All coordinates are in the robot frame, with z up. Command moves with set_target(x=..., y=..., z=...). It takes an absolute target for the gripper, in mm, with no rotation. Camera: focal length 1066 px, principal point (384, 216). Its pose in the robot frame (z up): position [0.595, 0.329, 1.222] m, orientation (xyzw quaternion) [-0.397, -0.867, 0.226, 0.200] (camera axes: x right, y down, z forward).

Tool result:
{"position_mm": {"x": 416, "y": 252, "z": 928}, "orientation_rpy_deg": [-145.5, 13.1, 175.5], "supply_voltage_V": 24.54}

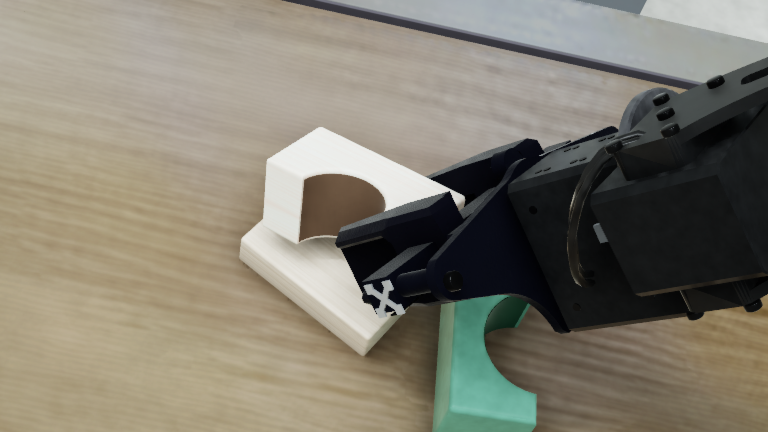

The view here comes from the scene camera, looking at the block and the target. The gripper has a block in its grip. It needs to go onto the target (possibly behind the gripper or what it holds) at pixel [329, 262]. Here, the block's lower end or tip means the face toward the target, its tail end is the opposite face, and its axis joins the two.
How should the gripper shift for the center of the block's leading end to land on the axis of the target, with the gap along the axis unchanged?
set_target(x=421, y=245, z=928)
